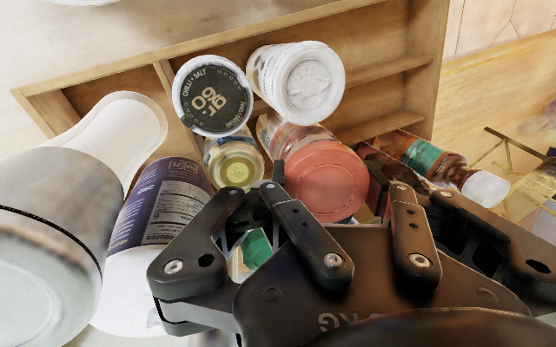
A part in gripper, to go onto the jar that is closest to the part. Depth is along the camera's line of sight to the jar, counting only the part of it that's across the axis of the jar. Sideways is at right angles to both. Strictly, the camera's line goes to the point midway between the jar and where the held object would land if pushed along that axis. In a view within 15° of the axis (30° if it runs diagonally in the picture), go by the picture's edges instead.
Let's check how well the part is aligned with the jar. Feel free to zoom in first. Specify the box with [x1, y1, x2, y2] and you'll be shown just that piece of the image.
[250, 80, 410, 240]
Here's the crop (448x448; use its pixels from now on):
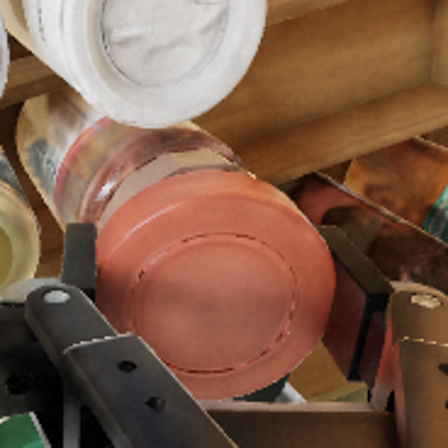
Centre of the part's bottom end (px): [200, 276]
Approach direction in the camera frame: [-0.27, -0.46, 0.85]
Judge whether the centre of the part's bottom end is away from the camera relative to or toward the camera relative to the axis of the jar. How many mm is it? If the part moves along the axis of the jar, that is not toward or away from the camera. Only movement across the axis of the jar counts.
Toward, 3.9 mm
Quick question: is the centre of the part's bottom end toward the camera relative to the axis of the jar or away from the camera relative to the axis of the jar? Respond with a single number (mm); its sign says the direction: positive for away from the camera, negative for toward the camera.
-3.9
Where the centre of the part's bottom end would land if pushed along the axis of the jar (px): [177, 250]
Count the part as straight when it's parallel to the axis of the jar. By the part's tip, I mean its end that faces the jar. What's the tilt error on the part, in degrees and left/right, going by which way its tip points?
11° right
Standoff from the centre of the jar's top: 14.2 mm
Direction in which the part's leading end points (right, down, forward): [0.00, -0.48, 0.88]
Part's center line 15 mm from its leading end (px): [212, 309]
